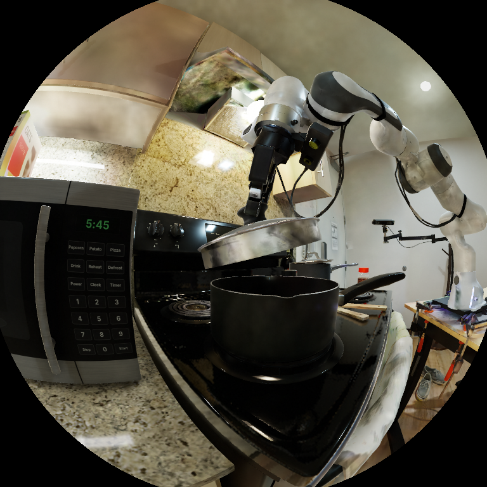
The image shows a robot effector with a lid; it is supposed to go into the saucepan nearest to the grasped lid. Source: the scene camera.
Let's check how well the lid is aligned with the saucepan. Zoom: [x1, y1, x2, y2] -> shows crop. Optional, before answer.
[100, 170, 400, 470]
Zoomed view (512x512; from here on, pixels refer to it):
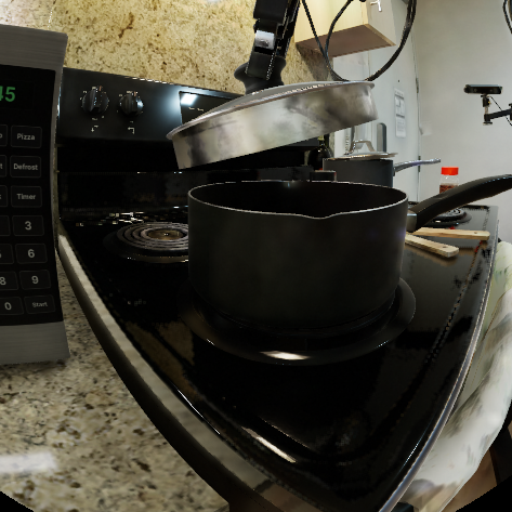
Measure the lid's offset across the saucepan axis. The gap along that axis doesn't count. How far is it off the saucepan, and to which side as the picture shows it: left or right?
20 mm to the left
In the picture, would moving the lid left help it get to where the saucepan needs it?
No
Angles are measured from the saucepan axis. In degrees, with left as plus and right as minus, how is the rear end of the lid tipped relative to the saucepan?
+14°
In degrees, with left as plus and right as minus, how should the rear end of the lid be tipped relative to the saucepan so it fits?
-14°
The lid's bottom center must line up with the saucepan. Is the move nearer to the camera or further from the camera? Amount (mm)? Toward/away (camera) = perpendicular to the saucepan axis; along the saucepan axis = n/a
Unclear from this view: somewhere between 13 mm nearer and 16 mm further. I'd look again from closer, or from another side.
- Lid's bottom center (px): x=279, y=144
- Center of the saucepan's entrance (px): x=299, y=192
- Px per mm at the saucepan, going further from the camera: 0.2
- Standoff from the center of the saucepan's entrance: 46 mm
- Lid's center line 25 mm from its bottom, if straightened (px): x=279, y=119
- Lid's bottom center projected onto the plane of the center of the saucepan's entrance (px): x=278, y=191
